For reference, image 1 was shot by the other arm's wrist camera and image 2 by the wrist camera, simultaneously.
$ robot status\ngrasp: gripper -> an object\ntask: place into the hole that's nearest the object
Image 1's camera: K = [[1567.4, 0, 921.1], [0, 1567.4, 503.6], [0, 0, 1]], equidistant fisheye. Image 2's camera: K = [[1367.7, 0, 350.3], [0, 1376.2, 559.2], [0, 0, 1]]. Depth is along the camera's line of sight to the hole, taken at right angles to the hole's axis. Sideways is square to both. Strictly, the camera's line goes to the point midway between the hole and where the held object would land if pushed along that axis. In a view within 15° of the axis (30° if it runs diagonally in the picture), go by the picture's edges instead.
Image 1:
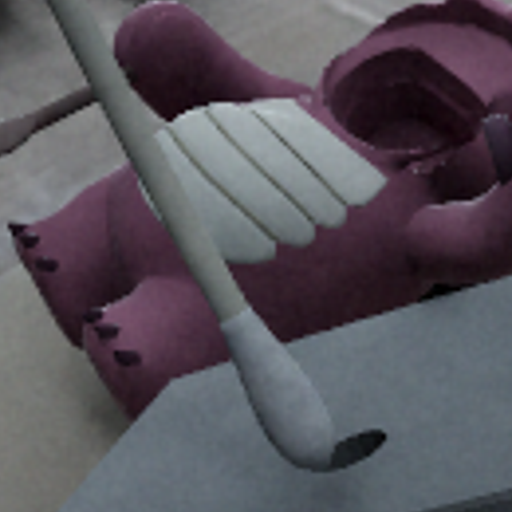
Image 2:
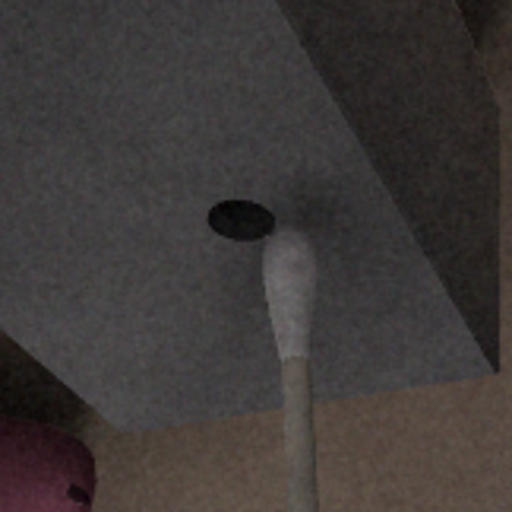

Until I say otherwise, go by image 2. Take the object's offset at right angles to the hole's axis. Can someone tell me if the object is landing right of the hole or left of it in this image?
It's landing right of it.
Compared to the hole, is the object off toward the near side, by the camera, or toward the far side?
Toward the near side, 2 mm.
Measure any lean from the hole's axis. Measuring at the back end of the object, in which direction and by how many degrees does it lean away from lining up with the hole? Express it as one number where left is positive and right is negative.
-6°
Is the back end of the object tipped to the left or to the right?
right
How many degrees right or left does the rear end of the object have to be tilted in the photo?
6° left.
